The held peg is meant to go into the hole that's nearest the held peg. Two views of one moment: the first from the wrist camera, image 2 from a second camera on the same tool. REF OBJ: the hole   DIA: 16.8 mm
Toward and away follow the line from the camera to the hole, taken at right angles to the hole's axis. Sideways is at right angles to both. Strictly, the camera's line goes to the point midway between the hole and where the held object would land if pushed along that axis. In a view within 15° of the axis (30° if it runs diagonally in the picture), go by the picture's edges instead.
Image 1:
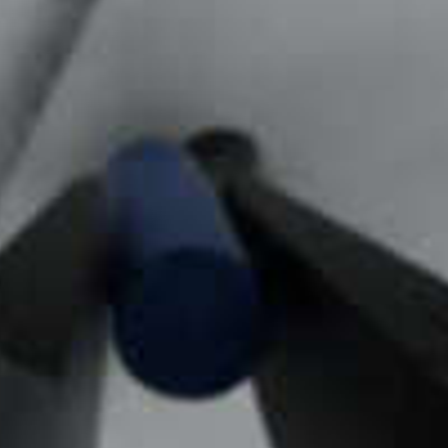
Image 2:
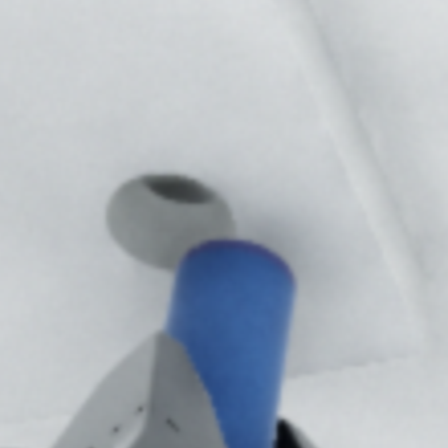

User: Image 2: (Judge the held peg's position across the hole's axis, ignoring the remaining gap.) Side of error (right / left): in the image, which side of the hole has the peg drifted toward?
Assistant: Right
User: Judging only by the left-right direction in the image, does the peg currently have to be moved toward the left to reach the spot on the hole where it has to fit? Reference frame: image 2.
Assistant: Yes
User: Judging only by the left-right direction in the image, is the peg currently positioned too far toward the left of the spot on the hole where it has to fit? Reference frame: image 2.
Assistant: No
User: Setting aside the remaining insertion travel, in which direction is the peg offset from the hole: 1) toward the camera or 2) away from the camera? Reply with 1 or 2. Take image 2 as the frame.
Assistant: 2
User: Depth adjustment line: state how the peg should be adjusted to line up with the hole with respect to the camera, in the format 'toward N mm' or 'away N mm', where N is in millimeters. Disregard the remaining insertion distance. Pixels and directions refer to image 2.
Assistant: toward 6 mm
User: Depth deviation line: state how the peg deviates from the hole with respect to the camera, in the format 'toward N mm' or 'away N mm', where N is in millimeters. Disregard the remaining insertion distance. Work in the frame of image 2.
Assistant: away 6 mm
